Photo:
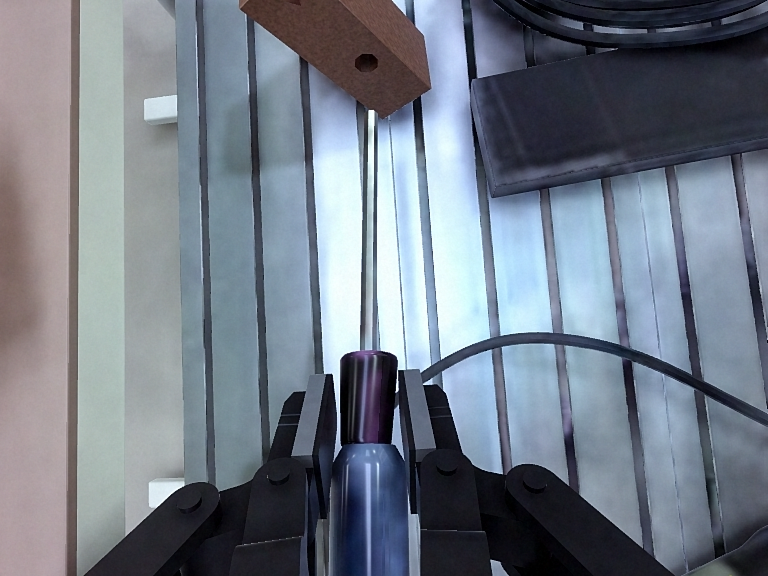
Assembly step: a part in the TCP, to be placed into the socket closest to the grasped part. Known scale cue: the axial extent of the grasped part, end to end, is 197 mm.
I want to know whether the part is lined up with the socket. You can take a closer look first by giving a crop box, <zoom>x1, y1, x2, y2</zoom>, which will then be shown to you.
<zoom>270, 0, 430, 160</zoom>
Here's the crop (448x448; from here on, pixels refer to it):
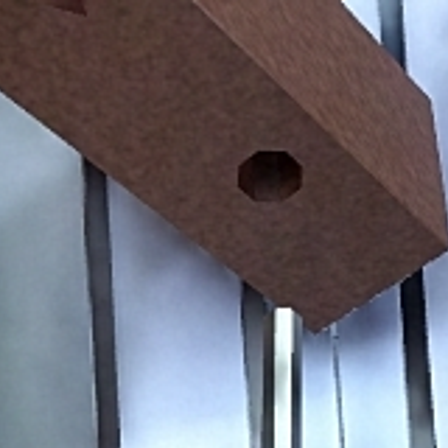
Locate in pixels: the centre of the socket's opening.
(270, 177)
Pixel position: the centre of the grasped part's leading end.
(282, 322)
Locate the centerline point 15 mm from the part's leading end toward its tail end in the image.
(281, 405)
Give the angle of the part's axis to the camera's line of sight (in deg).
48 degrees
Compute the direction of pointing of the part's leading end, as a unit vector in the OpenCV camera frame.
[0.00, -0.93, 0.37]
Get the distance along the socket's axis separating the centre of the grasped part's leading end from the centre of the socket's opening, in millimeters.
28 mm
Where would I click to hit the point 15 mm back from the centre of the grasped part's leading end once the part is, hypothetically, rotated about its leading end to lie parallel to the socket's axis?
(289, 407)
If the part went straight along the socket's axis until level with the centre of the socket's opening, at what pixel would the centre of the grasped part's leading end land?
(270, 175)
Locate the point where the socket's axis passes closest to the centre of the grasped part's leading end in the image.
(282, 324)
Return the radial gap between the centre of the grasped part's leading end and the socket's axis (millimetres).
0 mm
